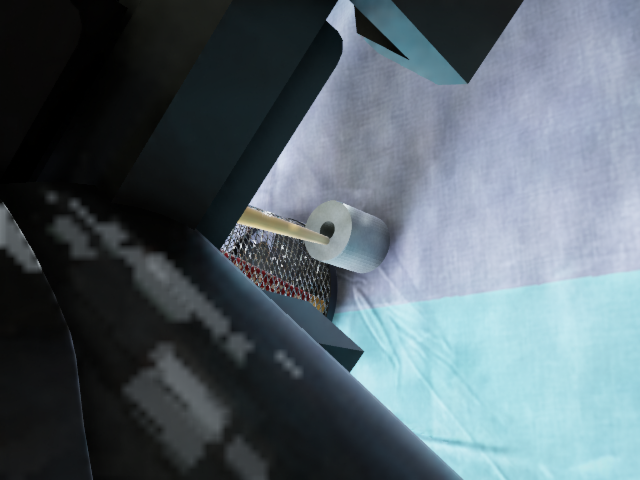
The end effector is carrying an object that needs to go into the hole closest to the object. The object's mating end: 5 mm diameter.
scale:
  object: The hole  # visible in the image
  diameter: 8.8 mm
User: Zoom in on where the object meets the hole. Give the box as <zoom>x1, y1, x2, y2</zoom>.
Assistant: <zoom>250, 190, 350, 290</zoom>
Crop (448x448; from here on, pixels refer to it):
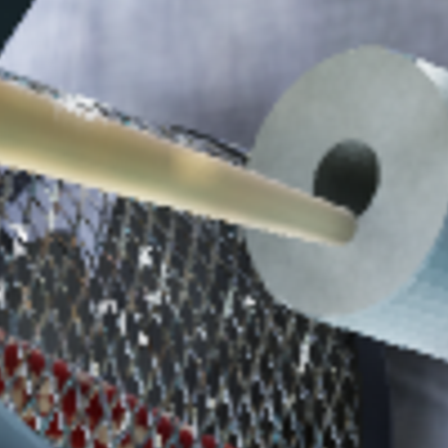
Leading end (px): (343, 228)
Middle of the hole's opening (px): (346, 181)
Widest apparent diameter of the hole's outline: 87 px
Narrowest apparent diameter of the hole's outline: 64 px
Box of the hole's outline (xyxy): [312, 139, 380, 224]
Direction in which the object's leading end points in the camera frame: [0.43, 0.13, 0.89]
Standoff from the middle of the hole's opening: 4.9 mm
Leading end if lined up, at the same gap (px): (315, 170)
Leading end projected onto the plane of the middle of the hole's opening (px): (374, 239)
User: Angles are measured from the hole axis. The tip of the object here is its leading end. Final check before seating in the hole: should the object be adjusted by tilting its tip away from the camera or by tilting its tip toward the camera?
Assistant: It should be adjusted by tilting its tip 16° toward the camera.
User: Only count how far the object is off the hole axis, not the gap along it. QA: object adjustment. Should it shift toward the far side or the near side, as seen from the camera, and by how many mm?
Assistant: Far side, 6.2 mm
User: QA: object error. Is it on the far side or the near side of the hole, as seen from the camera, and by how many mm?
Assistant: Near side, 6.2 mm
